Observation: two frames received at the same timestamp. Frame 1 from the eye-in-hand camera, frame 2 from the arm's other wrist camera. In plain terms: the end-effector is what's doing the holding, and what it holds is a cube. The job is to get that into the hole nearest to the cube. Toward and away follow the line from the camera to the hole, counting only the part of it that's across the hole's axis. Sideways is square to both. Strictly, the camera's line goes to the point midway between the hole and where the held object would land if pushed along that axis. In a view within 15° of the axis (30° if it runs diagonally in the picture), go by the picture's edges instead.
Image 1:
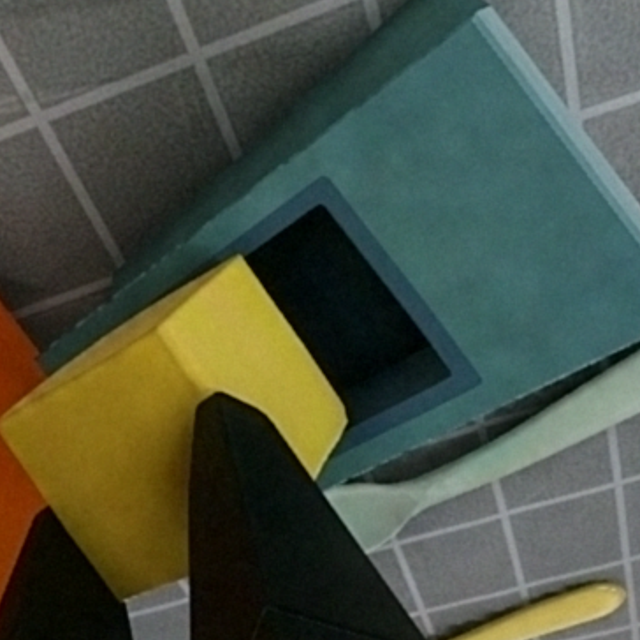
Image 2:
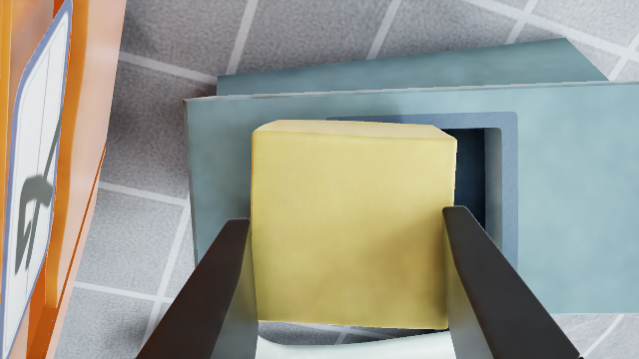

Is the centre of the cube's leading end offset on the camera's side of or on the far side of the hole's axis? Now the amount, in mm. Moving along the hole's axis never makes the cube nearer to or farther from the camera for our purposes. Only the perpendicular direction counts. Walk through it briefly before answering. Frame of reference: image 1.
Image 1: leading end at [220, 374], hole at [304, 339]
Image 2: leading end at [352, 197], hole at [422, 207]
Let g be the gap along the axis, d the offset away from image 1's camera, and s the offset to the right in image 1
s ≈ -8.2 mm
In image 1 it looks 13.8 mm out along the axis: 0.49 g + 0.87 d + 0.05 s = 13.8
In image 2 it looks -13.5 mm across the axis (right is positive): -1.0 d - 0.06 s = -13.5
Solving: g = 4.2 mm, d = 14.0 mm
Answer: 14.0 mm to the far side
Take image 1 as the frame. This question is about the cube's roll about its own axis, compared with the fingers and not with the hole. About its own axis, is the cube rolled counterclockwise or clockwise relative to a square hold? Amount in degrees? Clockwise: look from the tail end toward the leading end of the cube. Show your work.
Across its leading end, its midline runs from [167, 295] to [272, 451]
Square in the fingers, that would run from [160, 300] to [279, 447]
So it's rolled about 6° clockwise
Answer: 6 degrees clockwise
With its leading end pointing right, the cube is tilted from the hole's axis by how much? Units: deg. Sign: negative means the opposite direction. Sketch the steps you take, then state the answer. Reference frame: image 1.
Leading end at [220, 374]
30 mm back along its center line: [148, 465]
If it were straight, that would be at [144, 464]
The difference has a component of 3.8 px right
At about 6.84 px/mm, that's 3.8 / 6.84 = 0.6 mm
Its tail end leans asin(0.6 / 30) = 1° that way, so its leading end points left
Answer: -1
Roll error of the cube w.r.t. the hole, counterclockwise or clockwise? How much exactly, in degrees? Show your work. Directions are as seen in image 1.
Across its leading end, its midline runs from [167, 295] to [272, 451]
Matched to the hole, that would run from [162, 299] to [277, 448]
So it's rolled about 4° clockwise
Answer: 4 degrees clockwise
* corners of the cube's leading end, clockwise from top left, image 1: [100, 336], [241, 250], [352, 416], [201, 481]
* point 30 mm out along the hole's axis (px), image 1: [246, 425]
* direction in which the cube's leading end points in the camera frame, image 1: [0.37, -0.32, 0.87]
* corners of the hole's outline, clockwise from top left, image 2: [340, 132], [503, 126], [502, 281], [345, 283]
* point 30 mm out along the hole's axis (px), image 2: [435, 240]
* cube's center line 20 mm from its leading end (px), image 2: [350, 217]
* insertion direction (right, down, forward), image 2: [0.08, -0.16, 0.98]
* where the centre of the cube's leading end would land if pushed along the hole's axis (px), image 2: [352, 193]
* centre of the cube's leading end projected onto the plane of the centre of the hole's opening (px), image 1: [228, 364]
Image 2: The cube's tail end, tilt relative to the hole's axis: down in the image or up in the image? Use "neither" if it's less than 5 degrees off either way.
neither
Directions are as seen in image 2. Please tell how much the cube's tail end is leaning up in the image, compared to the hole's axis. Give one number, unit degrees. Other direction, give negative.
-1
